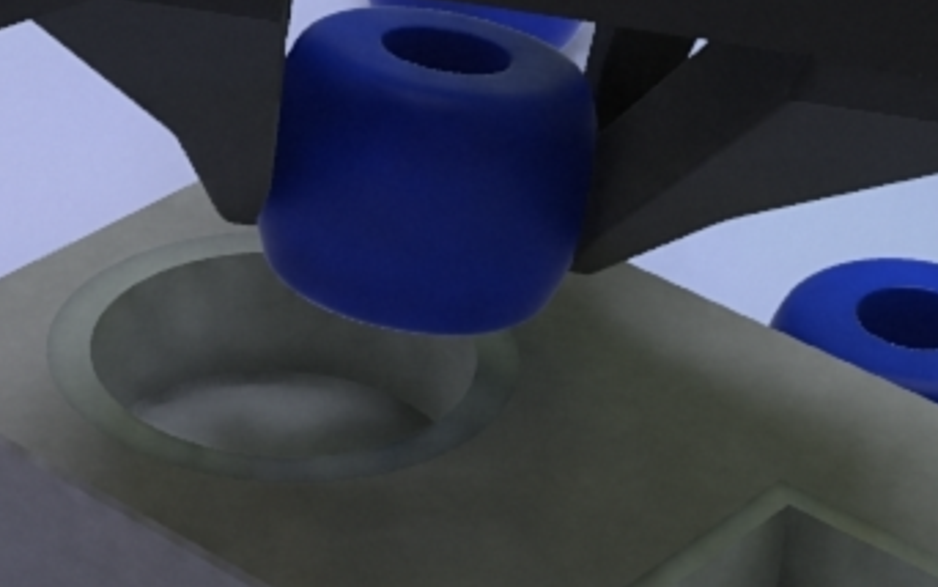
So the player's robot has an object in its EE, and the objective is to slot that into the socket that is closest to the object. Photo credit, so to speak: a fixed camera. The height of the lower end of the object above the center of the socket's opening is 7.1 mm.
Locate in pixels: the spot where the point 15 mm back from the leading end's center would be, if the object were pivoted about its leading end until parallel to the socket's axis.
(414, 128)
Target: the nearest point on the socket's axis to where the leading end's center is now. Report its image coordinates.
(286, 278)
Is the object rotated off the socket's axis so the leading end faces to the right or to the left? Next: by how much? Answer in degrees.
6.3° left
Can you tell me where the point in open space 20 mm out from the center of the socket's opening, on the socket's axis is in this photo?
(292, 145)
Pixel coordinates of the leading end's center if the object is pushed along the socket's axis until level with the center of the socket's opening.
(399, 354)
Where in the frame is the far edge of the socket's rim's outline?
(291, 252)
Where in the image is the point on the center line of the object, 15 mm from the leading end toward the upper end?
(434, 119)
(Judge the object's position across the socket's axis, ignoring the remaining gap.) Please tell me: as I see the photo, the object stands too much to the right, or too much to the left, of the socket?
Too much to the right
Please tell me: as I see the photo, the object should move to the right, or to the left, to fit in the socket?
To the left
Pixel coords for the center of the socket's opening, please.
(283, 349)
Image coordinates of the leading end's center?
(404, 283)
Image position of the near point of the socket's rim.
(274, 457)
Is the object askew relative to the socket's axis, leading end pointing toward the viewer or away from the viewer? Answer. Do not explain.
toward
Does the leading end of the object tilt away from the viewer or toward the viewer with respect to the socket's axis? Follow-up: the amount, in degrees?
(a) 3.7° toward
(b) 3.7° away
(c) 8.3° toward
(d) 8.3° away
c
